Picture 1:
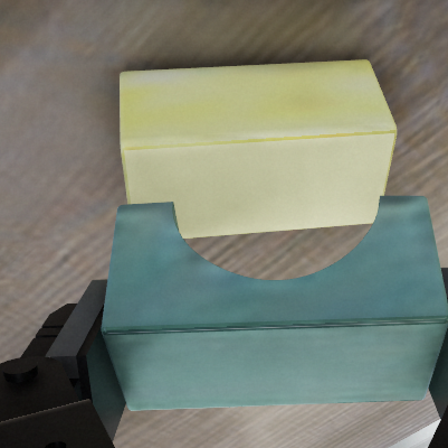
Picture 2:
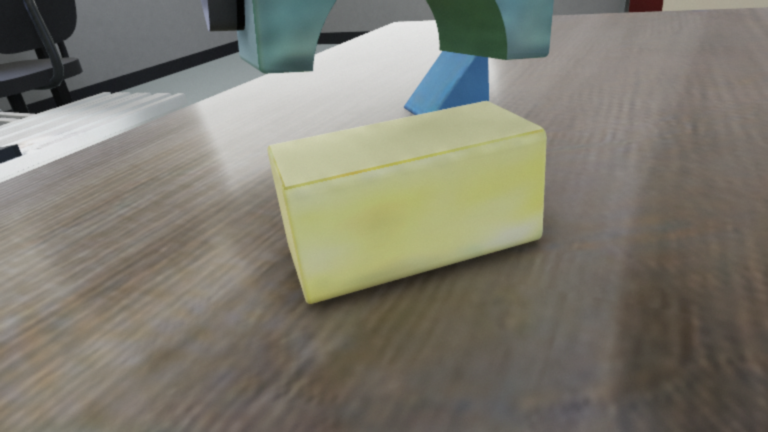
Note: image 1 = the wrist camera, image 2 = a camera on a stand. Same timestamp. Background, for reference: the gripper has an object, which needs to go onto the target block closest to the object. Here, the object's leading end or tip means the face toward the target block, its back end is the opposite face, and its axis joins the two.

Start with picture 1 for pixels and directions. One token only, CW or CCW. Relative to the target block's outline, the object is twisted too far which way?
CCW
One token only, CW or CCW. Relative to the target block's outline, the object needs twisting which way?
CW
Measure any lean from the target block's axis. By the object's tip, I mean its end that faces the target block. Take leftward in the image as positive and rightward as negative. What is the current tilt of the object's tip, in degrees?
-7.2°
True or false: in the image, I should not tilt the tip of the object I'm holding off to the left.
False
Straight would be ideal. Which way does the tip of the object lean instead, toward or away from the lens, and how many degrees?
Toward the lens, 3.0°
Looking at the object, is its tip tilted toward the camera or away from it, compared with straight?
toward
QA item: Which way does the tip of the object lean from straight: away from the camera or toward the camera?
The tip leans 3.0° toward the camera.
